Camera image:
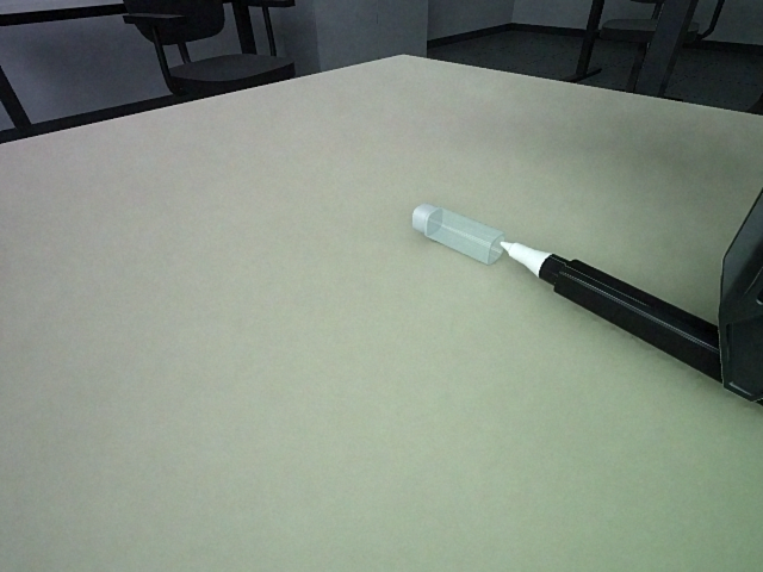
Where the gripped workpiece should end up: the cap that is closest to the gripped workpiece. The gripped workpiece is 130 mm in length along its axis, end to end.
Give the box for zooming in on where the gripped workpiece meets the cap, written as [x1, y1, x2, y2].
[450, 170, 590, 310]
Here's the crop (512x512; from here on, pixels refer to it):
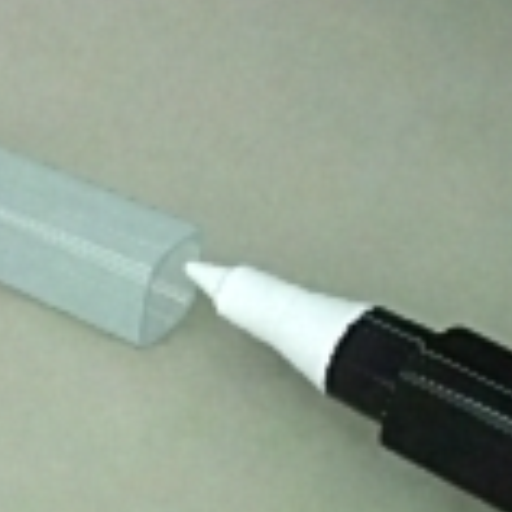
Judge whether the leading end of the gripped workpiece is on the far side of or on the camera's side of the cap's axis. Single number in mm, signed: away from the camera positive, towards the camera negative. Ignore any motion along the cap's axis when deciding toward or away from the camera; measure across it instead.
-3.2
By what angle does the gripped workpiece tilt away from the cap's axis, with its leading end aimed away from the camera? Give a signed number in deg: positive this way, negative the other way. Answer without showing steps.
+7
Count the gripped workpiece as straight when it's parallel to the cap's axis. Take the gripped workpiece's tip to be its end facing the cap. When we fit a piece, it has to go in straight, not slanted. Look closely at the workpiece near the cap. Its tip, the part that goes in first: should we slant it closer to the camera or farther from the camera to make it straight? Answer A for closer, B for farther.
A
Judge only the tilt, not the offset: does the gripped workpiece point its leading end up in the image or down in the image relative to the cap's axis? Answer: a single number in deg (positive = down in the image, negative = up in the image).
-4
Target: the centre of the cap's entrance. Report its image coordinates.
[173, 287]
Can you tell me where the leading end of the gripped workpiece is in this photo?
[185, 264]
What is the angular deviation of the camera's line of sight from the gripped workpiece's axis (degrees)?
61 degrees
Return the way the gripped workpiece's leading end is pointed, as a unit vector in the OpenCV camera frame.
[-0.62, -0.47, 0.63]
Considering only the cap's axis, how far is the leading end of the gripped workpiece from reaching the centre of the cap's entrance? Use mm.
1.4 mm
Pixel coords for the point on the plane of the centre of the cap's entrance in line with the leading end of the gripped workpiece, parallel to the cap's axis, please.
[171, 259]
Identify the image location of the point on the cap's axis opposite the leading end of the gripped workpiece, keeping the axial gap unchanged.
[186, 293]
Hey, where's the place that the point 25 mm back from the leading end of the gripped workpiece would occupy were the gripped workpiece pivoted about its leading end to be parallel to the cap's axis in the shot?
[460, 380]
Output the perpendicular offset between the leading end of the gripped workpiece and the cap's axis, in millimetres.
3.9 mm
